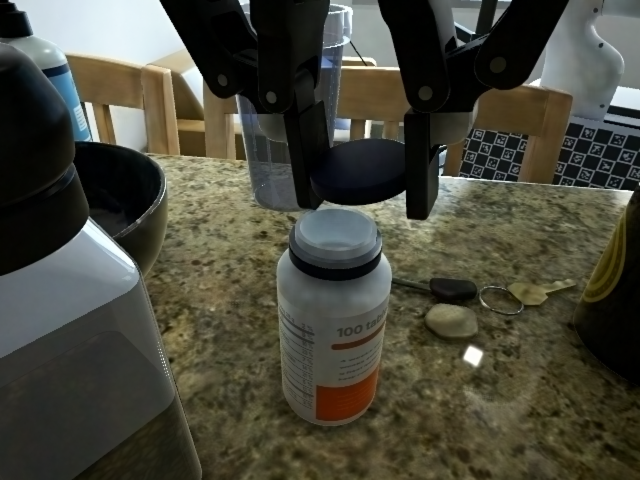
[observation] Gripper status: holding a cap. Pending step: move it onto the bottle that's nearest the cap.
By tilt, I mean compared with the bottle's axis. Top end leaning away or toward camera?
toward

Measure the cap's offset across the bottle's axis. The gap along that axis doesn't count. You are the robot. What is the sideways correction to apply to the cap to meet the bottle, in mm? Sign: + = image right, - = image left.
-9.2 mm

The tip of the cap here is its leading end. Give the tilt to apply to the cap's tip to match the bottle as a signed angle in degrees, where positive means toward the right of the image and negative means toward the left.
-10.6°
